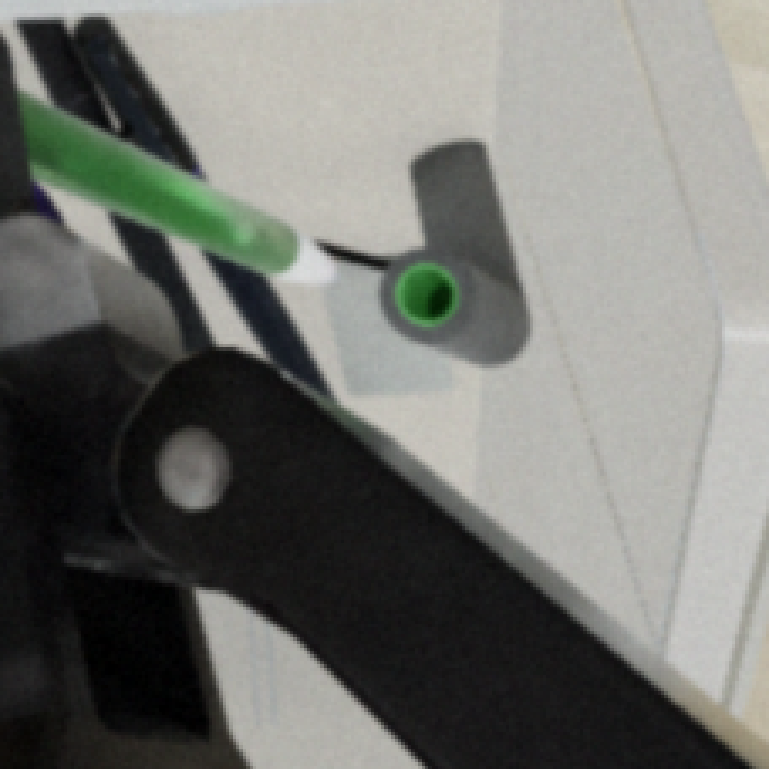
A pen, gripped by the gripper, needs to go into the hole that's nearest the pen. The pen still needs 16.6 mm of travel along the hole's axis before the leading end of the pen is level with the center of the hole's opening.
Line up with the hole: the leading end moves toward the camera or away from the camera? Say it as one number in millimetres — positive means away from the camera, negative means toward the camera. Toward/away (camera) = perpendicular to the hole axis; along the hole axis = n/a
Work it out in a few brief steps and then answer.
Leading end at [335, 276], hole at [426, 294]
Gap along the axis ≈ 16.6 mm
Pushed straight in, it lands at [366, 289]
Its miss has a component of 57.0 px away from the camera
Scale that way ≈ 5.84 px/mm
Offset = 57.0 / 5.84 = 9.8 mm
Answer: -9.8
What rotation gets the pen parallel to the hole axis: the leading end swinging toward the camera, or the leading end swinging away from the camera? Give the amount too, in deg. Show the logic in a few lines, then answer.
If it were straight, the pen would be seen about 20° from end-on
It's seen about 18° from end-on
Its rear end leans 20 - 18 = 2° toward the camera, so its leading end points away from the camera
Answer: 2° toward
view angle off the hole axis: 17°
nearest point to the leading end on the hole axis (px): [397, 281]
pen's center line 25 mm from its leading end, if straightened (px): [283, 253]
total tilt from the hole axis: 1°
